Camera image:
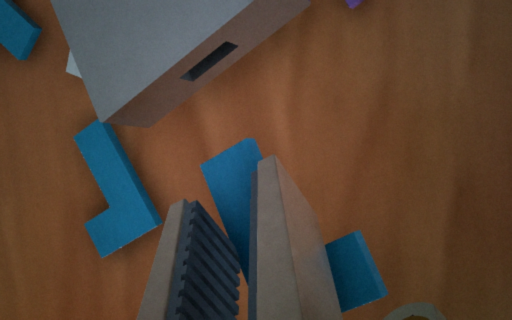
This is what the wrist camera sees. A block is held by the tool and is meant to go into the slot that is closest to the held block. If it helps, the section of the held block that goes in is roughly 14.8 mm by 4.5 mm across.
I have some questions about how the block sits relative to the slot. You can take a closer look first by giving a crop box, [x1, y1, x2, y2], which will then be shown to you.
[90, 10, 320, 240]
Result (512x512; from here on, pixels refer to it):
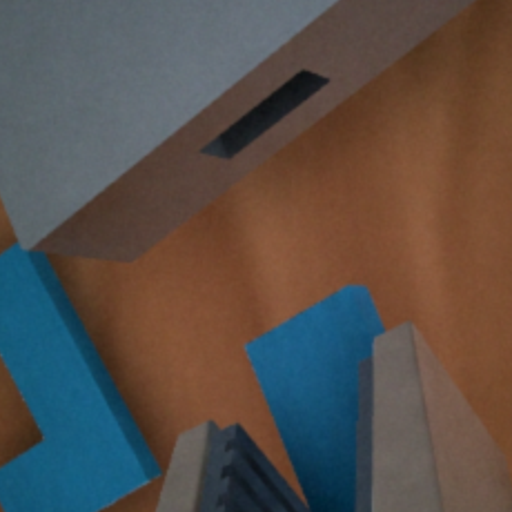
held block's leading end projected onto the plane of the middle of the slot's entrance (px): x=222, y=141
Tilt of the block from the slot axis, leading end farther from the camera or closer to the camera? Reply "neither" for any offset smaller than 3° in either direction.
closer
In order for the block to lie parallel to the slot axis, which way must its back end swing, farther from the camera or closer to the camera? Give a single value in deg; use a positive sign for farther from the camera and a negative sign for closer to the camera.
-3.9
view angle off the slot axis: 63.7°
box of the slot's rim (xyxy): [197, 69, 331, 159]
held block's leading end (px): x=304, y=315
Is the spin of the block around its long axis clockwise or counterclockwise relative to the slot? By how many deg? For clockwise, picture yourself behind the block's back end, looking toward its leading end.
counterclockwise, 0.4°
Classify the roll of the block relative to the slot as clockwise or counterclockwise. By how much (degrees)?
counterclockwise, 0.4°
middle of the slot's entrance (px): x=264, y=116
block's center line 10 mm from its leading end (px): x=338, y=399
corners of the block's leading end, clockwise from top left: x=242, y=345, x=346, y=285, x=367, y=286, x=265, y=344
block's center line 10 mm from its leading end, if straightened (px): x=342, y=396
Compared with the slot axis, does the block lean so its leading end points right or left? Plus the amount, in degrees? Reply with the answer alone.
right, 2.7°
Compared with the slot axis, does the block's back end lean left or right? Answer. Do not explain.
left
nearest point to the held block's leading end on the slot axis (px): x=348, y=291
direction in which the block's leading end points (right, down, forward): [-0.38, -0.90, 0.21]
